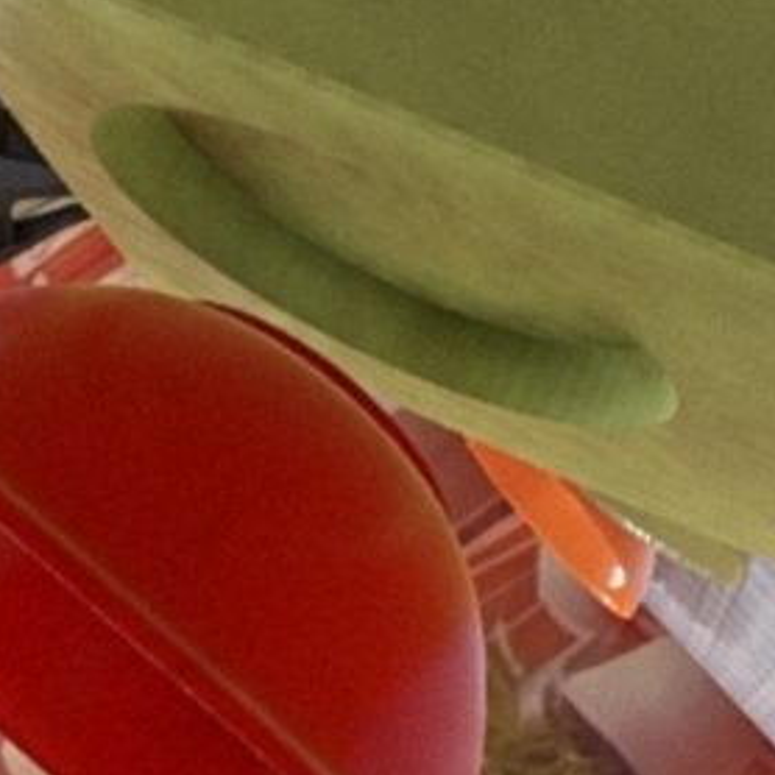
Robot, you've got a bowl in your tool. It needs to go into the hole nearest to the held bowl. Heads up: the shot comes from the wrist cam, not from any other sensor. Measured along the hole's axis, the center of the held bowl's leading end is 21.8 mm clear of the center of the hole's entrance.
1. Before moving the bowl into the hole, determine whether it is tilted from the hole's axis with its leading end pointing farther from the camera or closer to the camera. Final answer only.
Farther
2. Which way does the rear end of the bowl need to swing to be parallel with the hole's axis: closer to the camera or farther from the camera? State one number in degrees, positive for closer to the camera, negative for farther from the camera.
-24.5
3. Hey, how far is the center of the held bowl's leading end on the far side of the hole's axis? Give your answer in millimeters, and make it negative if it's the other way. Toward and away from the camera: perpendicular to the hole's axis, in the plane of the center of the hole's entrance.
21
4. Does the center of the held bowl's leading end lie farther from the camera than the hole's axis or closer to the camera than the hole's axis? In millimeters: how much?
Farther, 21 mm
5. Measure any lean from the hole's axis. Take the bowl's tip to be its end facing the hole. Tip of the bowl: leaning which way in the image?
Right
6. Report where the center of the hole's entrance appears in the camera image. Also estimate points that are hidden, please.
[370, 291]
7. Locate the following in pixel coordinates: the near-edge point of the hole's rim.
[419, 195]
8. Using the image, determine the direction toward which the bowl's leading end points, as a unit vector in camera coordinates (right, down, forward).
[0.51, -0.50, 0.70]
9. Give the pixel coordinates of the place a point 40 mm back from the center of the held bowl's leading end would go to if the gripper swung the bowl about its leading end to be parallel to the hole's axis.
[154, 710]
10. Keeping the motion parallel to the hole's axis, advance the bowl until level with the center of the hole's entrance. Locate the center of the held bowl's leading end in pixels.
[349, 320]
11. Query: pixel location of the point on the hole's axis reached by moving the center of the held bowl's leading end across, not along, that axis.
[291, 449]
